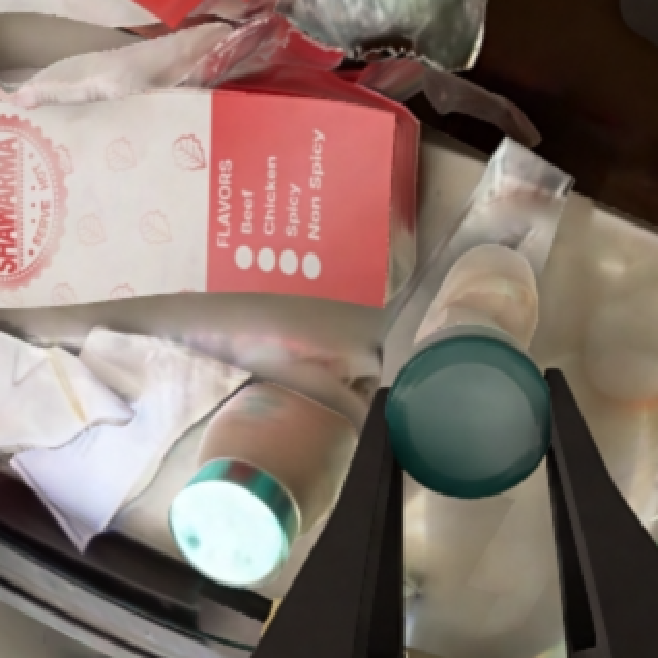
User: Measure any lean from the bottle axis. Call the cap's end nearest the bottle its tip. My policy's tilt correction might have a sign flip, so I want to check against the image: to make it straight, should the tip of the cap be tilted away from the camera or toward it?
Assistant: The tip should be tilted toward the camera.
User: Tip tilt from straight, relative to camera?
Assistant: 6° away from the camera.
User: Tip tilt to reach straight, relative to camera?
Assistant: 6° toward the camera.
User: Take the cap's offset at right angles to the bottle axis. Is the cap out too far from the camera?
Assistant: No
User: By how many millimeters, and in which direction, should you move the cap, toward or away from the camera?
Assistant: 3.1 mm away from the camera
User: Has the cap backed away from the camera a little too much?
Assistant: No
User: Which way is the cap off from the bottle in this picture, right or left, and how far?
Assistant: Right, 2.2 mm
